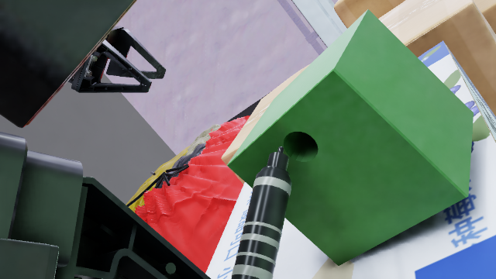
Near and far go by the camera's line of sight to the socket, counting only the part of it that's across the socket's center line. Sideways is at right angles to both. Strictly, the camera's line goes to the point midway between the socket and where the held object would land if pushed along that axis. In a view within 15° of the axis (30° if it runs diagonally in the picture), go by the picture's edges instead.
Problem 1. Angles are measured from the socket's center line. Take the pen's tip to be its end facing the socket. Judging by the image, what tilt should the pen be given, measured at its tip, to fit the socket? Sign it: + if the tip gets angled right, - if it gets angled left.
15°

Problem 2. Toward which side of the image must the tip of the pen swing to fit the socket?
Right

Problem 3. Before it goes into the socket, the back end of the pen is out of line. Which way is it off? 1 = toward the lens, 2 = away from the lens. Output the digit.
2

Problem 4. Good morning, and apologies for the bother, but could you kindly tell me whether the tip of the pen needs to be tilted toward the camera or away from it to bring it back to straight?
Away

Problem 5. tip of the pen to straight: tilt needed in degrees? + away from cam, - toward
+22°

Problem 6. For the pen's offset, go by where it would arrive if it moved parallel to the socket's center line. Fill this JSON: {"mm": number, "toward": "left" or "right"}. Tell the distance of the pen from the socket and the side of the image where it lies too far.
{"mm": 6, "toward": "left"}

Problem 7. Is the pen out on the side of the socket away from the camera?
No

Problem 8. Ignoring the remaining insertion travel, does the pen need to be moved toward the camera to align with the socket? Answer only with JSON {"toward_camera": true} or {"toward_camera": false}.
{"toward_camera": false}

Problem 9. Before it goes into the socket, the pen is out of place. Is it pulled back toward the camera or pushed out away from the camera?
Pulled back
